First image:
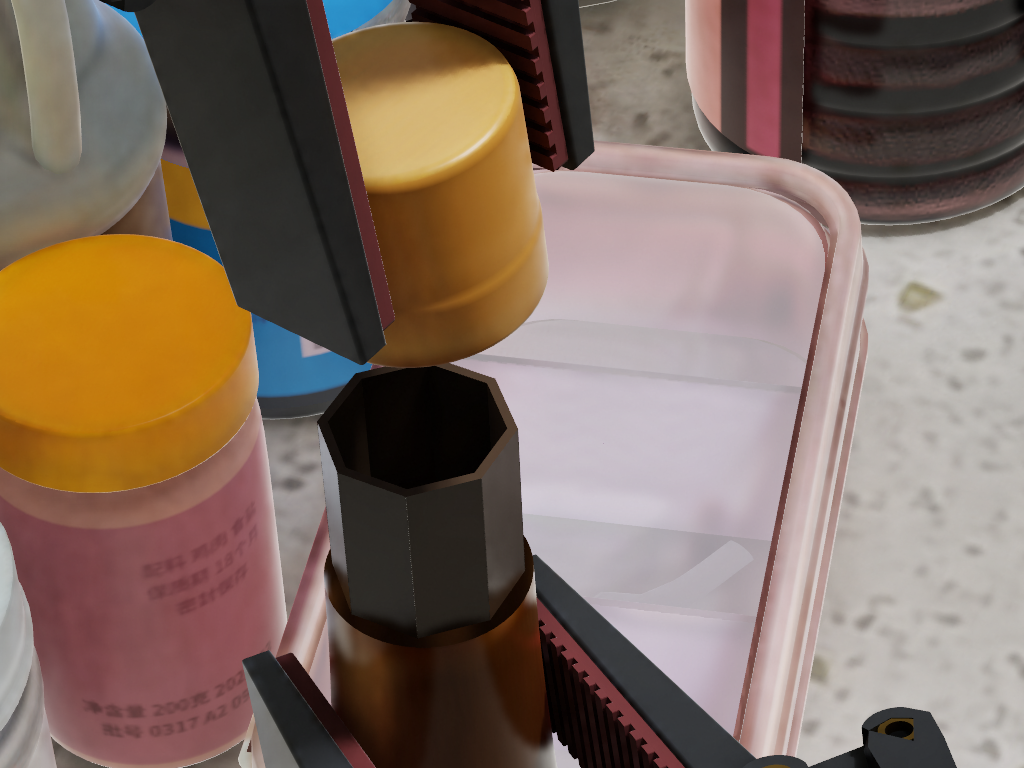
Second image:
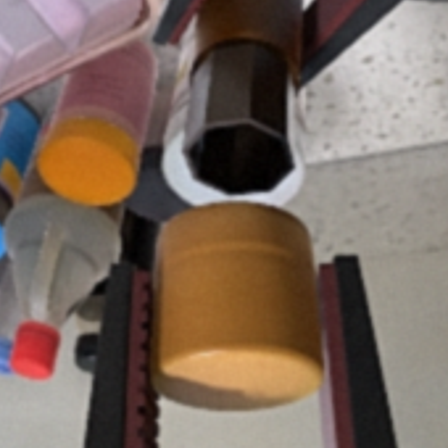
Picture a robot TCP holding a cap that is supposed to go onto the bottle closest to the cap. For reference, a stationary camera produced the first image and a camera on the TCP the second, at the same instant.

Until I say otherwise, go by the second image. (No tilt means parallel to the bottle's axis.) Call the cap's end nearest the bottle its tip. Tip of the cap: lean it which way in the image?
Right
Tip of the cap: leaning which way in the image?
Left
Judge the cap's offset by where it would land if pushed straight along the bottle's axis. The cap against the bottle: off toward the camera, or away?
toward the camera
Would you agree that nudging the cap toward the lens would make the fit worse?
Yes
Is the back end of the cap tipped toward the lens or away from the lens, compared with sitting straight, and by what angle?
Away from the lens, 4°
